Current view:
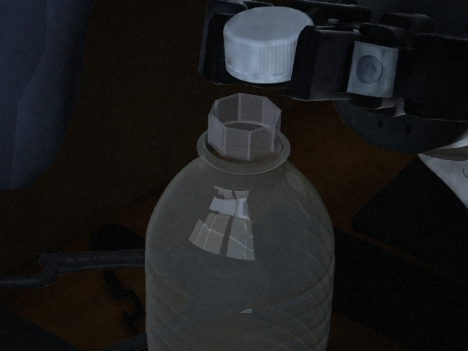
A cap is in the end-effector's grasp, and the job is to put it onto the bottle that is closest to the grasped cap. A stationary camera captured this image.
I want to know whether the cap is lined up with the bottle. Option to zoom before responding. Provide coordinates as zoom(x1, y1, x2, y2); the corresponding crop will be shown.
zoom(180, 0, 400, 220)
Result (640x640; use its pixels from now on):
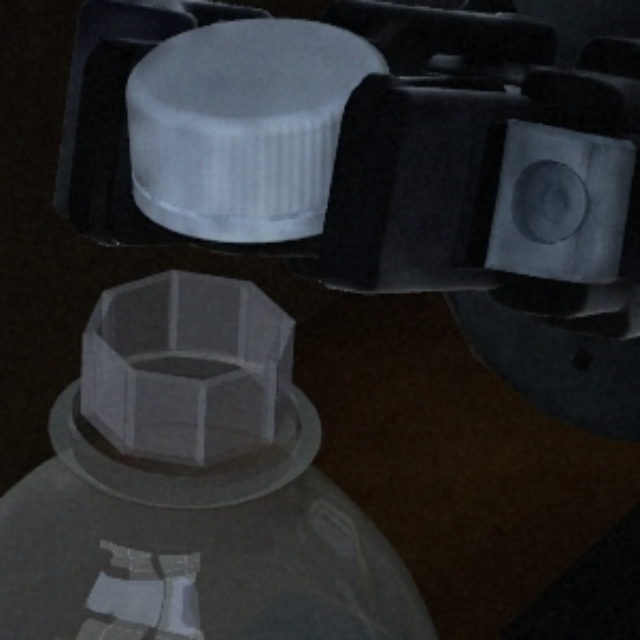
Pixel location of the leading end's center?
(264, 185)
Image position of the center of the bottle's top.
(188, 327)
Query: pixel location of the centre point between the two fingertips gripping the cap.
(226, 163)
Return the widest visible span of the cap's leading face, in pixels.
262 px
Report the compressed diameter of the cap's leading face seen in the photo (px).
115 px
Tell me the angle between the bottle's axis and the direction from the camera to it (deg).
56.5°
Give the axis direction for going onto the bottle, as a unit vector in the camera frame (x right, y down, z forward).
[-0.03, 0.81, 0.59]
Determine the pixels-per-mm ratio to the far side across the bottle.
5.1
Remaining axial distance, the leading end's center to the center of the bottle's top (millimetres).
12 mm
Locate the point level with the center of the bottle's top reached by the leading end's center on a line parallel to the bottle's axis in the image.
(259, 279)
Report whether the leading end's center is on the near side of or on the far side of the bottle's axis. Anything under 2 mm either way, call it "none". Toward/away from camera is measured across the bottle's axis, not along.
far side
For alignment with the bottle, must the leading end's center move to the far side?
no
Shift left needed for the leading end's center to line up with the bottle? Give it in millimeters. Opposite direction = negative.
7
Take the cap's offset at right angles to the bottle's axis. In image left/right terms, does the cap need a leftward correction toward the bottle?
Yes
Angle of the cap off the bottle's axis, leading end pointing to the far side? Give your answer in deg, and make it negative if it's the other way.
-5.6
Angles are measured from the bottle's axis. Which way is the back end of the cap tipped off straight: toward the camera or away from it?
The back end is tipped away from the camera.
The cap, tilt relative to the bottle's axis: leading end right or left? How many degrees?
right, 5.7°
